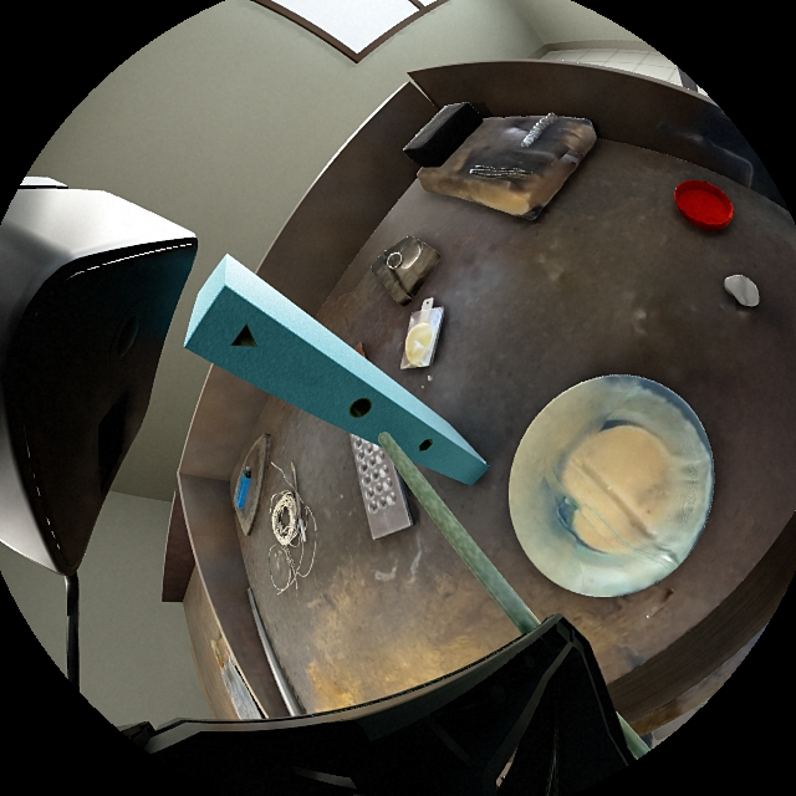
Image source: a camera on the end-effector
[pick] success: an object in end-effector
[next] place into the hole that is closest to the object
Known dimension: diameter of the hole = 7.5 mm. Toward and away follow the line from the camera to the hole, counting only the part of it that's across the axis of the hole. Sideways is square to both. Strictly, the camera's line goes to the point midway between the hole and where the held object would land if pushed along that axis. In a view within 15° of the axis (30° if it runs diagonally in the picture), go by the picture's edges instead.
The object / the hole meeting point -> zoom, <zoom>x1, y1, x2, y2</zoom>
<zoom>320, 370, 450, 500</zoom>
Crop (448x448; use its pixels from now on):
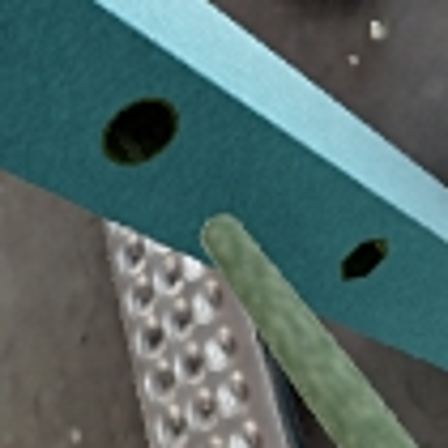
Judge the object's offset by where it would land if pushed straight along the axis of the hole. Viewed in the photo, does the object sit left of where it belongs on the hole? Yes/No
No
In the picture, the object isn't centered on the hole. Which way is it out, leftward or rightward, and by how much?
Rightward, 0.7 mm
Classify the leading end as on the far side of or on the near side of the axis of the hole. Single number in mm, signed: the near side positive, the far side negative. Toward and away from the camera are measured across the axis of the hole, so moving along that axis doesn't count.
-2.0
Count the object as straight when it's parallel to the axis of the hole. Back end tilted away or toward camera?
away
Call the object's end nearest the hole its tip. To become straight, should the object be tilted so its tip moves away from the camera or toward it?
It should be tilted so its tip moves away from the camera.
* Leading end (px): (213,223)
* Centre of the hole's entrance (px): (140,132)
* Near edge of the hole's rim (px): (125,110)
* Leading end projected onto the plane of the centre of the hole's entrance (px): (153,139)
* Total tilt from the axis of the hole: 3°
